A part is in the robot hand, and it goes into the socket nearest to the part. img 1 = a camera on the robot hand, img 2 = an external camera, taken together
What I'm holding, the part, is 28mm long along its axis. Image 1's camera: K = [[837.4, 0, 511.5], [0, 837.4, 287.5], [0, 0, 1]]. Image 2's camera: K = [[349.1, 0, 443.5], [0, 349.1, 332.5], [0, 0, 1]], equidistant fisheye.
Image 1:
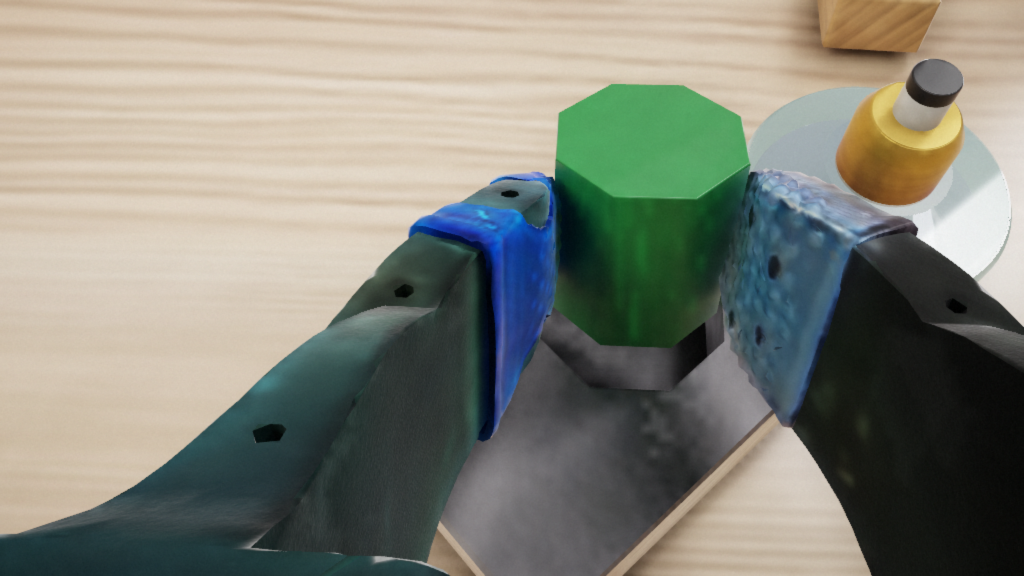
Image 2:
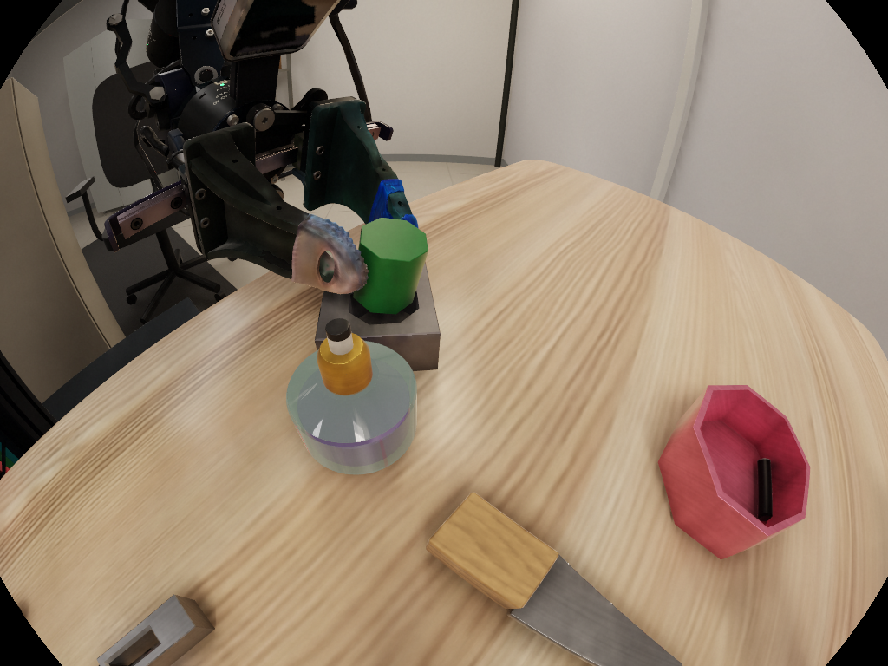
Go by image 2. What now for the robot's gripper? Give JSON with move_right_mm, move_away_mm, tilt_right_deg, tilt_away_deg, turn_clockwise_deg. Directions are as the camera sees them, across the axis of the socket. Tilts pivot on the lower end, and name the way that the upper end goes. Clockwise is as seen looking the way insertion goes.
{"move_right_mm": 0.1, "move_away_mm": 0.2, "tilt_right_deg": -10, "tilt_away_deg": 11, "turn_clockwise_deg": 0}
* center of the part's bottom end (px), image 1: [633, 286]
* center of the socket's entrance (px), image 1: [629, 302]
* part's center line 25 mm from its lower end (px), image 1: [648, 154]
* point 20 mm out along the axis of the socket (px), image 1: [640, 235]
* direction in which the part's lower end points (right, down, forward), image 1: [0.03, 0.68, 0.73]
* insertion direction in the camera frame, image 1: [0.04, 0.47, 0.88]
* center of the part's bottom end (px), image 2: [382, 291]
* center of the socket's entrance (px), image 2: [383, 301]
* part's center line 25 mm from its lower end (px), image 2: [393, 244]
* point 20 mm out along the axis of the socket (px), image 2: [381, 260]
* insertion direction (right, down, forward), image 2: [-0.06, 0.73, 0.68]
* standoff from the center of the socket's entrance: 5 mm
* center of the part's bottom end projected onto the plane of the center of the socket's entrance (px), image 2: [383, 301]
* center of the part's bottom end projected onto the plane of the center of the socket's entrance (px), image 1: [630, 302]

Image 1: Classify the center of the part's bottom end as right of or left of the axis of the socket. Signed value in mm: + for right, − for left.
0
